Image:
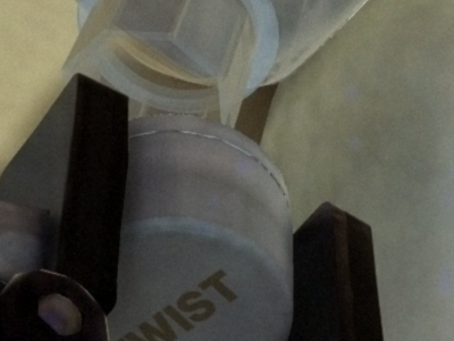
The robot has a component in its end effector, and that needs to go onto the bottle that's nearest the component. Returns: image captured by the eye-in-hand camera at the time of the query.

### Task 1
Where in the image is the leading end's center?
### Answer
(170, 214)

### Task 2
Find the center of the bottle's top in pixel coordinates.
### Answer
(146, 102)

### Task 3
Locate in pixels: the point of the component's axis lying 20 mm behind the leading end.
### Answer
(171, 315)

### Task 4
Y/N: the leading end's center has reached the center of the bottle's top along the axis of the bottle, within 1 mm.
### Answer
no

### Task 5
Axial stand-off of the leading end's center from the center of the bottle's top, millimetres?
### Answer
22.6 mm

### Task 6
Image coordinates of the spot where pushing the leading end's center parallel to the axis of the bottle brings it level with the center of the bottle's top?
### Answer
(203, 115)

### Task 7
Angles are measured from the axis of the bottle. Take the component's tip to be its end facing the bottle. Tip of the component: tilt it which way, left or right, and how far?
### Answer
12° to the right

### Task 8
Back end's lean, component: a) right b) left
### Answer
a

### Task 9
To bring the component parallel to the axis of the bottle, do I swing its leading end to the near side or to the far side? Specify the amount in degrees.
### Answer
near side, 7 degrees

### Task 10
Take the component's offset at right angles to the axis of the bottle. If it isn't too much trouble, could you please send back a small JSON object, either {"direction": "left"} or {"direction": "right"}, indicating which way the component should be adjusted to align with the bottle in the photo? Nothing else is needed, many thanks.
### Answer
{"direction": "left"}

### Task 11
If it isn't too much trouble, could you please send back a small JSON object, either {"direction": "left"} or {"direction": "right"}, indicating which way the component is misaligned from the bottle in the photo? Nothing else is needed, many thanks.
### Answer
{"direction": "right"}
